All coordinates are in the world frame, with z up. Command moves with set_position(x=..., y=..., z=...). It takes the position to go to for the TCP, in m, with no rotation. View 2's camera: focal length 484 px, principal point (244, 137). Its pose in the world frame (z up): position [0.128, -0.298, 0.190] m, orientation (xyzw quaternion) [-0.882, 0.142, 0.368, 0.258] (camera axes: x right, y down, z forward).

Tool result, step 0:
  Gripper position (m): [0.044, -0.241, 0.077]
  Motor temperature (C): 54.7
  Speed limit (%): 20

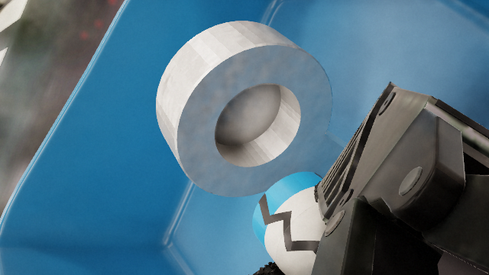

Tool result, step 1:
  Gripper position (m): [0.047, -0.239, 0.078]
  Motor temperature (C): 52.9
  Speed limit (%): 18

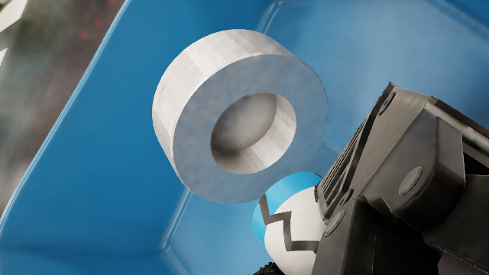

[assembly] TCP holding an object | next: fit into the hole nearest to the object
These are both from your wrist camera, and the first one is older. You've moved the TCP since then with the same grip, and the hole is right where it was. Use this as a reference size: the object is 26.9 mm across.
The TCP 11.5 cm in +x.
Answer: set_position(x=0.162, y=-0.239, z=0.078)
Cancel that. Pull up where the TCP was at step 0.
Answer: [0.044, -0.241, 0.077]
